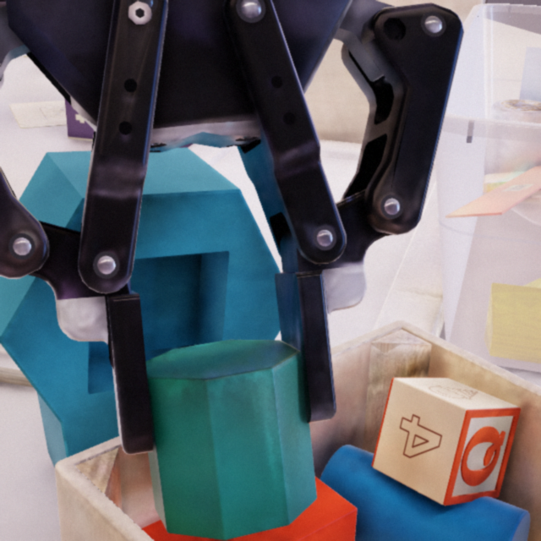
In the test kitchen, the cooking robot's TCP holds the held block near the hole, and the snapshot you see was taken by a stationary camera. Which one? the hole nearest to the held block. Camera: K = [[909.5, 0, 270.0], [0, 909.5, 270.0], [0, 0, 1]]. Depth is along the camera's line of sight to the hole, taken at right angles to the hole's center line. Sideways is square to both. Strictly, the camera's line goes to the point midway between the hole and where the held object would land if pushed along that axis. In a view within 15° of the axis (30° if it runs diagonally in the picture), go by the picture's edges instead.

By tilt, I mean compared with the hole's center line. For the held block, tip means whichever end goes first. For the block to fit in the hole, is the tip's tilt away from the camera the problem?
Yes

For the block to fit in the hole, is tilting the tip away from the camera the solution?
No

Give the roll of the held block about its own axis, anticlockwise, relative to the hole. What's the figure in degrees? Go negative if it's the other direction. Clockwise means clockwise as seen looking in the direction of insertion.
5

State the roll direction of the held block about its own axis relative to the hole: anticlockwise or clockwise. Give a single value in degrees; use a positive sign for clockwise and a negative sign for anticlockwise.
-5

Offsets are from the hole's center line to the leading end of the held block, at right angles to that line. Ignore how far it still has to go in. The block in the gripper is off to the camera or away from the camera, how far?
Away from the camera, 7.4 mm.

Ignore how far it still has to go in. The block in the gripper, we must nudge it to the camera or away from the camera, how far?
To the camera, 7.4 mm.
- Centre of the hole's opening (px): (158, 322)
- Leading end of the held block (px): (208, 413)
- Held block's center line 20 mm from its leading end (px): (227, 432)
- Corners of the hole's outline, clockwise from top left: (89, 262), (229, 250), (219, 374), (87, 394)
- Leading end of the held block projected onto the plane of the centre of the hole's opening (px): (160, 346)
